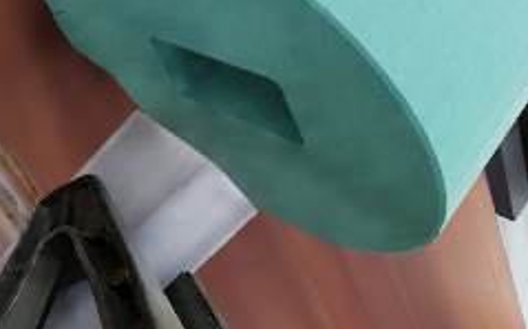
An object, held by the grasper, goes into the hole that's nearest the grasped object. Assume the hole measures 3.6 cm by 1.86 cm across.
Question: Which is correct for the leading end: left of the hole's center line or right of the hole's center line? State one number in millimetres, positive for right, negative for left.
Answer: 4.7
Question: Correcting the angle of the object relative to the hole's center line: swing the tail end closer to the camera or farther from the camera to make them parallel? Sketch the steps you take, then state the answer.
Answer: If it were straight, the object would be seen about 71° from end-on
It's seen about 84° from end-on
Its tail end leans 84 - 71 = 13° farther from the camera, so its leading end points closer to the camera
=> Closer
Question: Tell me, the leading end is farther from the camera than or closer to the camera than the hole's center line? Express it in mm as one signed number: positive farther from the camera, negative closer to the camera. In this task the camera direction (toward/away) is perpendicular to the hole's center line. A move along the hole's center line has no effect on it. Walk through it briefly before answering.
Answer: Leading end at [193, 156], hole at [222, 88]
Gap along the axis ≈ 12.0 mm
Pushed straight in, it lands at [228, 116]
Its miss has a component of 17.3 px farther from the camera
Scale that way ≈ 1.87 px/mm
Offset = 17.3 / 1.87 = 9.3 mm
=> 9.3
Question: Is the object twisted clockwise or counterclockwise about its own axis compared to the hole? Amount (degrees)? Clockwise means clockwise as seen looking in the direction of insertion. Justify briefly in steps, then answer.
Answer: Across its leading end, its midline runs from [171, 132] to [214, 179]
Matched to the hole, that would run from [174, 135] to [210, 176]
So it's rolled about 9° counterclockwise
=> 9 degrees counterclockwise
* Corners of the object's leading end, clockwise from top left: [133, 106], [216, 164], [261, 214], [174, 150]
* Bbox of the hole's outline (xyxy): [146, 34, 306, 147]
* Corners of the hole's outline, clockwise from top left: [146, 34], [277, 81], [306, 147], [178, 93]
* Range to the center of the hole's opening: 16.9 cm
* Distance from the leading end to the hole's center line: 10.4 mm
